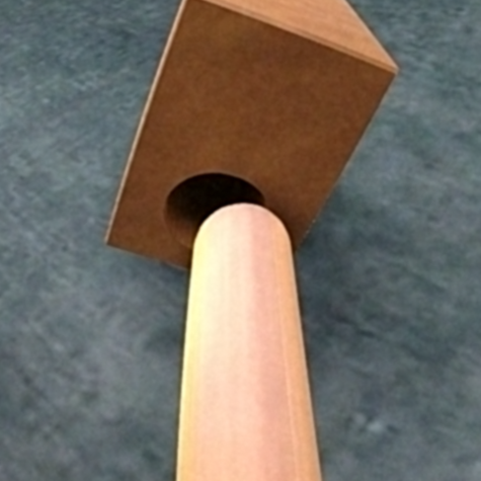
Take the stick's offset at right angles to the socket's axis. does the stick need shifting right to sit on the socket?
no
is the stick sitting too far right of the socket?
yes
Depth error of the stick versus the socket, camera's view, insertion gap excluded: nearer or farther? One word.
farther
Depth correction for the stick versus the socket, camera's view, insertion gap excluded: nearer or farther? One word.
nearer
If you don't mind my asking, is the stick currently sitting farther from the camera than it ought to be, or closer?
farther
